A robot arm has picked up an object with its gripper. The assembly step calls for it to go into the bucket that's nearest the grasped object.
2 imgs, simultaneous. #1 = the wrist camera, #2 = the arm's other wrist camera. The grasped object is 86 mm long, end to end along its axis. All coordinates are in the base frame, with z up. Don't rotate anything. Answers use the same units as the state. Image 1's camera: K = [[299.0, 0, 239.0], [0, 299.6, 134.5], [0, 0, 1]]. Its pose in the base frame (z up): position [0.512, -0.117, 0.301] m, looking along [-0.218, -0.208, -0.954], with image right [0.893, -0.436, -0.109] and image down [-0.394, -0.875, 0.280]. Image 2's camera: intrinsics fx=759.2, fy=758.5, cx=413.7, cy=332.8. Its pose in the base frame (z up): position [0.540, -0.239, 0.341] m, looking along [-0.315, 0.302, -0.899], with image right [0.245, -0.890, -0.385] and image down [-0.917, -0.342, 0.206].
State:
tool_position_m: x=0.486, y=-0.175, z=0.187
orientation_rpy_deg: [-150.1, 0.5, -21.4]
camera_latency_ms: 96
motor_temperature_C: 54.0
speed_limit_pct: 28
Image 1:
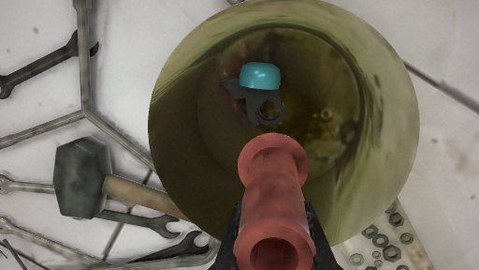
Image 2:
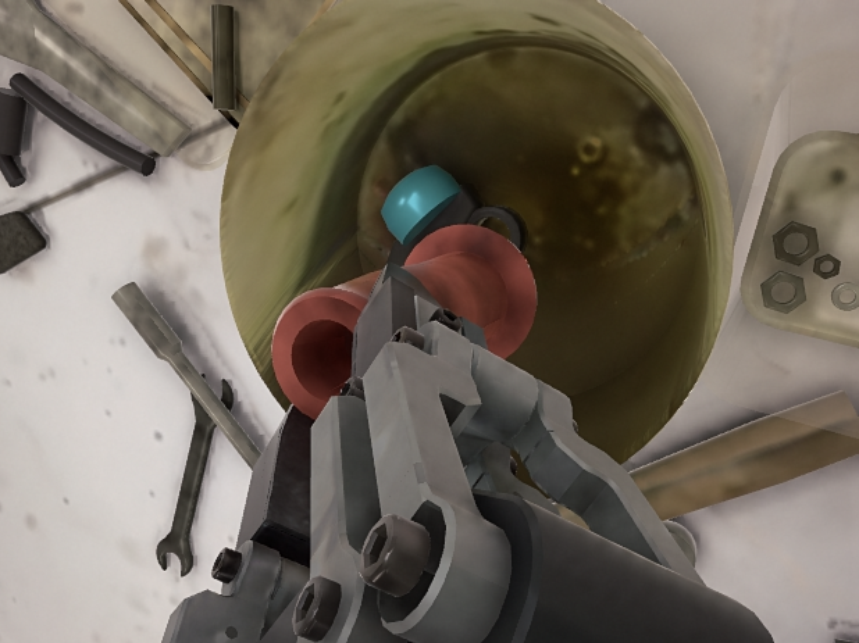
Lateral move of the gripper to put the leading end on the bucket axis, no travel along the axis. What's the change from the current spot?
x=0.008, y=0.012, z=0.000

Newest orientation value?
[-150.1, 0.5, -21.4]
